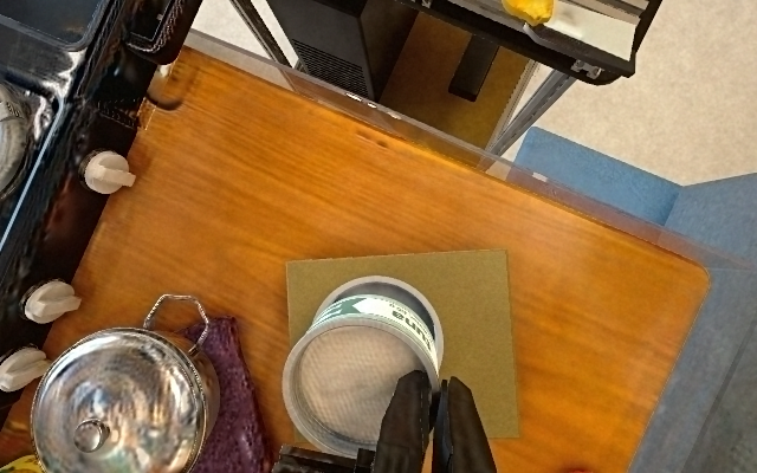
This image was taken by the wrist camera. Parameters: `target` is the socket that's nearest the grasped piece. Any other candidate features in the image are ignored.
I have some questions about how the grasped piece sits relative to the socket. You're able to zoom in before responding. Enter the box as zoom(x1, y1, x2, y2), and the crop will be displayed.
zoom(200, 233, 440, 473)
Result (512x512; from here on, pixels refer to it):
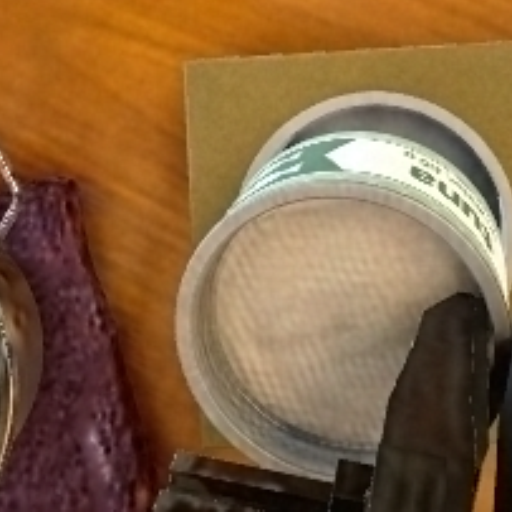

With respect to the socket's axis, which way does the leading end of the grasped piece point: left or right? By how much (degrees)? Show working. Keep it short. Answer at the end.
Leading end at (363, 263)
30 mm back along its center line: (340, 340)
If it were straight, that would be at (348, 306)
The difference has a component of 8.2 px left
At about 5.18 px/mm, that's 8.2 / 5.18 = 1.6 mm
Its tail end leans asin(1.6 / 30) = 3° that way, so its leading end points right
Final answer: right, 3°

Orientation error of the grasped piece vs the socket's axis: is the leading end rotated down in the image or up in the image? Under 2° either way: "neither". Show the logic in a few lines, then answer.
Leading end at (363, 263)
30 mm back along its center line: (340, 340)
If it were straight, that would be at (348, 306)
The difference has a component of 34.9 px down in the image
At about 5.29 px/mm, that's 34.9 / 5.29 = 6.6 mm
Its tail end leans asin(6.6 / 30) = 13° that way, so its leading end points up in the image
Final answer: up
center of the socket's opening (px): (374, 236)
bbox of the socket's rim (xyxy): [245, 104, 506, 370]
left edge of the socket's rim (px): (244, 234)
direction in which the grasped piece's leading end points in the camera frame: [0.13, -0.18, 0.97]

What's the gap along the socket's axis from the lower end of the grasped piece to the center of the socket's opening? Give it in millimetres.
Unclear when looking along the axis: about 19 to 42 mm. A side view would help.
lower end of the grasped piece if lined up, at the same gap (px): (365, 264)
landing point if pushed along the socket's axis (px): (373, 235)
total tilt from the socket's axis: 13°
